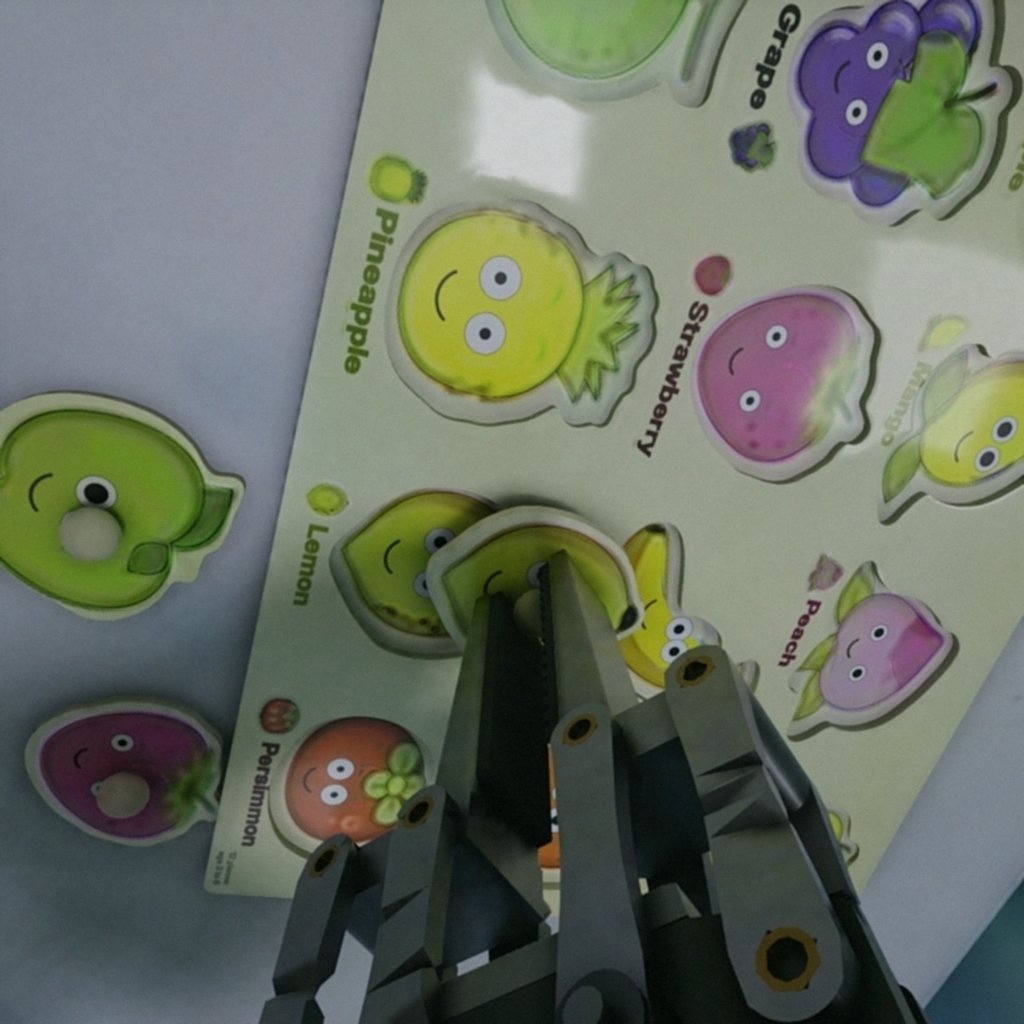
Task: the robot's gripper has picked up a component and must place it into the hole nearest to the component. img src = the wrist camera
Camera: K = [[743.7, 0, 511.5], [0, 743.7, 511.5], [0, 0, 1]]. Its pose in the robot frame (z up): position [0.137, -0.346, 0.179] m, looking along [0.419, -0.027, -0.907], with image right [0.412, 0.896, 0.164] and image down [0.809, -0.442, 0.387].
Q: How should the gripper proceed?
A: Swing the component's rear end 8 degrees to the right and 3 degrees nearer to the camera, pivoting on its leading end. Move the component 22.3 mm to the left and 6.0 mm nearer to the camera. Then push it straight in.
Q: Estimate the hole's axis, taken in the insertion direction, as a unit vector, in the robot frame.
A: [0.00, 0.00, -1.00]
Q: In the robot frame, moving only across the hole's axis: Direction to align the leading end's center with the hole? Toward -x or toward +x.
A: -x
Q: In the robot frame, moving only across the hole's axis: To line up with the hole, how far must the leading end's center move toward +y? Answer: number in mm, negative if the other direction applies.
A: -20.7
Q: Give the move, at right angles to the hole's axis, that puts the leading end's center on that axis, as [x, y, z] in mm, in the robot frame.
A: [-10.3, -20.7, 0.0]
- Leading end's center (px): (536, 591)
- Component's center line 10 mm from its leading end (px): (539, 614)
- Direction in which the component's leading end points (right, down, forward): [-0.04, -0.47, 0.88]
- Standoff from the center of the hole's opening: 9.4 mm
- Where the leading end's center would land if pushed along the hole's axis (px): (529, 574)
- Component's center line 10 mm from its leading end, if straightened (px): (544, 611)
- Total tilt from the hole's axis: 8 degrees
